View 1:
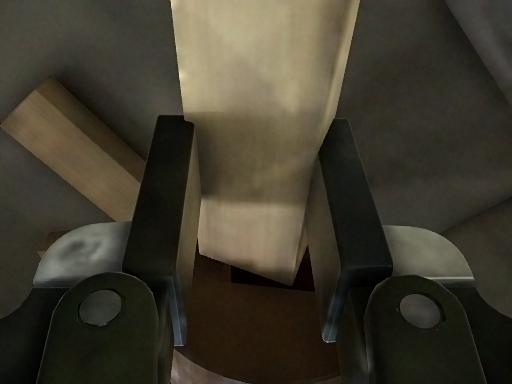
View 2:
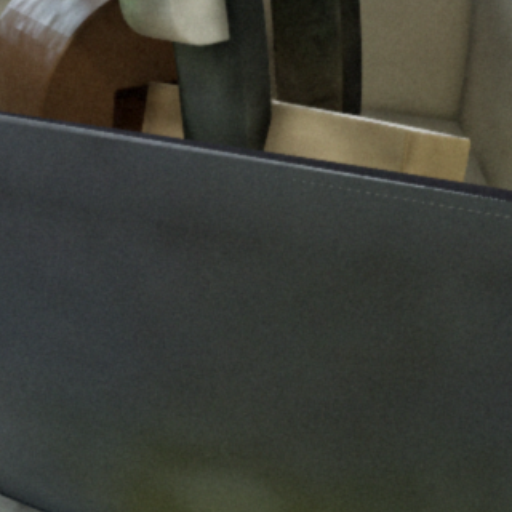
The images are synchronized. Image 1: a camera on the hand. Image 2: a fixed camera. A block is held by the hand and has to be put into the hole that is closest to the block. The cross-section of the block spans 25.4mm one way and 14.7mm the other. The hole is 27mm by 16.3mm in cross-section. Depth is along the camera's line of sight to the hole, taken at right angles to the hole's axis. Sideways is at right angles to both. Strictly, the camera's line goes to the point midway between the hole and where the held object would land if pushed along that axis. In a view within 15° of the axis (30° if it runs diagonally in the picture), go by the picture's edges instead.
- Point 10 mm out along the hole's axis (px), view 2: (176, 125)
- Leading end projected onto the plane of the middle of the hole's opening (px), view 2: (170, 106)
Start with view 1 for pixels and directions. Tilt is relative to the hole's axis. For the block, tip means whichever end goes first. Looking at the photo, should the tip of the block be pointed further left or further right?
It should be pointed further right.
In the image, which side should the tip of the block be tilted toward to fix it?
Right
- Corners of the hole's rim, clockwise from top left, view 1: (230, 239), (324, 249), (324, 293), (219, 281)
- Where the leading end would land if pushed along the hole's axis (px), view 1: (254, 264)
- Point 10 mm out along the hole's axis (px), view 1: (275, 236)
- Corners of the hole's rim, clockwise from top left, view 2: (114, 89), (195, 76), (189, 130), (111, 147)
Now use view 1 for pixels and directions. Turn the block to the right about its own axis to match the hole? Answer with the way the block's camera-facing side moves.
Yes
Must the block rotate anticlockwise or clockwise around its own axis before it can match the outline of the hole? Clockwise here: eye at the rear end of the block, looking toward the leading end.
Anticlockwise
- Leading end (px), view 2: (183, 113)
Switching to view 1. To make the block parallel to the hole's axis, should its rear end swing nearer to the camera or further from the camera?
Further
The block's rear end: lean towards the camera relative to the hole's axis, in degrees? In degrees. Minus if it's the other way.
13.9
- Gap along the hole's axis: 5.8 mm
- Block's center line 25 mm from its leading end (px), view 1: (257, 186)
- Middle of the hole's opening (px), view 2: (155, 111)
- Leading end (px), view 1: (254, 248)
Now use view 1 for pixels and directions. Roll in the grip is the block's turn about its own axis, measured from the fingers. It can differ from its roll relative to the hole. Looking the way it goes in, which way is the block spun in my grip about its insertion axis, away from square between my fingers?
Clockwise
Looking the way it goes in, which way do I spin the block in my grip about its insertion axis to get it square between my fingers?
Counterclockwise
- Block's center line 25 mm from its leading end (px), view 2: (243, 129)
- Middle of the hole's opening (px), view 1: (274, 264)
